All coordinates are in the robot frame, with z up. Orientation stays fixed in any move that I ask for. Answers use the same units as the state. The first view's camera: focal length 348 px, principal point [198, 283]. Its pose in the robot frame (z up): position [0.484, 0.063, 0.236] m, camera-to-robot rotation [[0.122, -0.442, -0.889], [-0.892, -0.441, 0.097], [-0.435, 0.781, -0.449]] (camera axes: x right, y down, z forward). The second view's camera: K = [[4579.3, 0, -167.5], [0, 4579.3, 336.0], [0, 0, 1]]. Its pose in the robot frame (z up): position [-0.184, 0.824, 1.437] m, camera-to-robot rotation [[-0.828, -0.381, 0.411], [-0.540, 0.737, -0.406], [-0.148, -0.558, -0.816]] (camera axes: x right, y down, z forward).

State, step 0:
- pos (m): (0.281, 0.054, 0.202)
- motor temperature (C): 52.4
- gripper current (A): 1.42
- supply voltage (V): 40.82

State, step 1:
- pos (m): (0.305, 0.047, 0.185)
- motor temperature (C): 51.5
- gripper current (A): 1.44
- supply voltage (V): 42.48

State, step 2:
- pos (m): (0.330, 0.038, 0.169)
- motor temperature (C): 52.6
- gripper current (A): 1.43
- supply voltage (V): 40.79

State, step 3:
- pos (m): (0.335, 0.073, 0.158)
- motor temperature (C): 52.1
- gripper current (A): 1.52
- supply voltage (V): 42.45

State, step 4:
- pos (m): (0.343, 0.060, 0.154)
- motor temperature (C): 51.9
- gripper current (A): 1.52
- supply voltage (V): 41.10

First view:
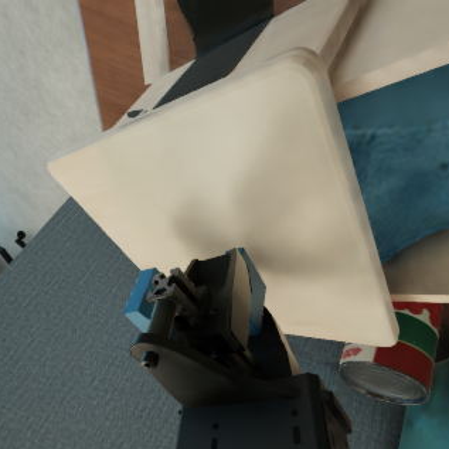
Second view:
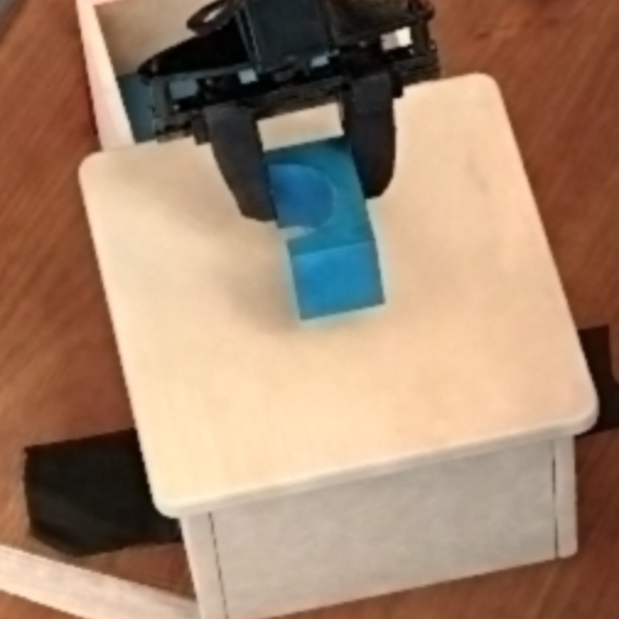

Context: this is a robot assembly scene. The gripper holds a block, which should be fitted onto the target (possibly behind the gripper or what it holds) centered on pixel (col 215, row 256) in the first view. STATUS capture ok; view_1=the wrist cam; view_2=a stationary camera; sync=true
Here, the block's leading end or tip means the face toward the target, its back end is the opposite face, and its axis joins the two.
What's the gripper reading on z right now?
0.154

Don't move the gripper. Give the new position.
(0.343, 0.060, 0.154)

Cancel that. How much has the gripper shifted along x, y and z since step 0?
(0.062, 0.006, -0.048)
